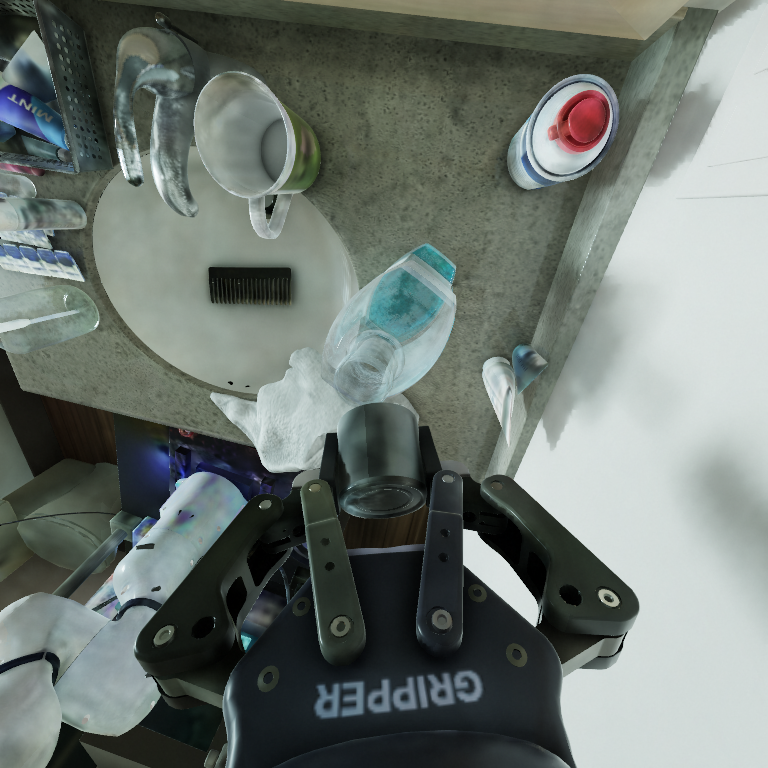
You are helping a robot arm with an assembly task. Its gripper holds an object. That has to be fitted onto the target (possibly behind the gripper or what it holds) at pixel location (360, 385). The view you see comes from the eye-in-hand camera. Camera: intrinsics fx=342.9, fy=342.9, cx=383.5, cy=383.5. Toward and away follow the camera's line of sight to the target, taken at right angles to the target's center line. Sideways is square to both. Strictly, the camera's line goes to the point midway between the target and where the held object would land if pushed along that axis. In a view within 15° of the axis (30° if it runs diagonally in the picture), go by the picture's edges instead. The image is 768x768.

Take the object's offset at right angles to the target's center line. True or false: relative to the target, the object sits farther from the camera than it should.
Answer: True
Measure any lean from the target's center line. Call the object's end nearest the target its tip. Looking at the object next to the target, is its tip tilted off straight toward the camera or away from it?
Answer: Its tip is tilted off toward the camera.
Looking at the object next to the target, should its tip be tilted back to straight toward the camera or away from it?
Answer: Its tip should be tilted back away from the camera.
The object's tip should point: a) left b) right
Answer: b
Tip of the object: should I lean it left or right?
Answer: Right.
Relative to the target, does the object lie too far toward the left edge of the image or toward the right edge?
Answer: It lies too far toward the right edge.
